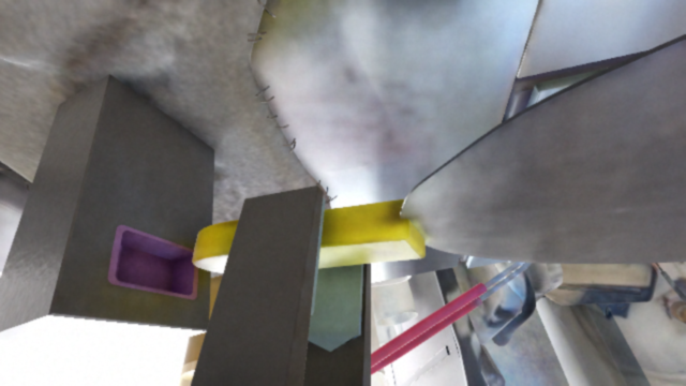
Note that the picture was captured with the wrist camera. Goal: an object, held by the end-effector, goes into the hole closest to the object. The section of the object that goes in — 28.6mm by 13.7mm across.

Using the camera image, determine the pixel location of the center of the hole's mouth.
[160, 264]

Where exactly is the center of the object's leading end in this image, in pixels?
[204, 254]

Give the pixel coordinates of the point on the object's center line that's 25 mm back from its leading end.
[250, 249]

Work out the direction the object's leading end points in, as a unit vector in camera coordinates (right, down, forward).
[-0.91, 0.15, 0.38]

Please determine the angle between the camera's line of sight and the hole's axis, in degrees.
44

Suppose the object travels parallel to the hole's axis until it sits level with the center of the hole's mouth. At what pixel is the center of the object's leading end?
[202, 255]

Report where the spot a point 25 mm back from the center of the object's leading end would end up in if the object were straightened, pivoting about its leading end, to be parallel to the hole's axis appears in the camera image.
[251, 237]

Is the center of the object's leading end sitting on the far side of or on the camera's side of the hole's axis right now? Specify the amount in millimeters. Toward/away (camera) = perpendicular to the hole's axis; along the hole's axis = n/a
22.9 mm to the far side

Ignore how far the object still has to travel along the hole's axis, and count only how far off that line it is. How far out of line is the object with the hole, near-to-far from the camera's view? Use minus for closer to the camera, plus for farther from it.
+22.9 mm

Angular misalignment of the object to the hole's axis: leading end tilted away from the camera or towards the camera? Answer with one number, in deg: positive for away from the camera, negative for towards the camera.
6

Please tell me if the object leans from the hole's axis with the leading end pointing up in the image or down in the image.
up
